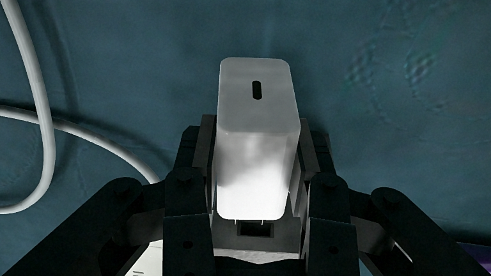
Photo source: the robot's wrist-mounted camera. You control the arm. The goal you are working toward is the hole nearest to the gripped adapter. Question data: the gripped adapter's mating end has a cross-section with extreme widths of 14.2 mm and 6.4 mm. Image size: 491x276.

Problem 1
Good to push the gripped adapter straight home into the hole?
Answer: No. Turn the gripped adapter 4° clockwise, as seen from its tail end. Move the gripped adapter 4 mm right and 4 mm closer to the camera. Then push it straight in.

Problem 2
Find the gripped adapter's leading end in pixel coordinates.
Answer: (248, 219)

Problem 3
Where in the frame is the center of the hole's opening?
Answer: (255, 229)

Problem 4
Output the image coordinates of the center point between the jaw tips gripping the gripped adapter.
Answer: (253, 142)

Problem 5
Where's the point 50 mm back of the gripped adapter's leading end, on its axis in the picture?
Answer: (255, 144)

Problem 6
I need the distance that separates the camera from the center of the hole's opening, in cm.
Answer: 18.3 cm

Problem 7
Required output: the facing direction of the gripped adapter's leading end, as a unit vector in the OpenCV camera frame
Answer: [-0.05, 0.74, 0.67]

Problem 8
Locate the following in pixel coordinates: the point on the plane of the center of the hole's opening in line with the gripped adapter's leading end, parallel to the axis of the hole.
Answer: (248, 221)
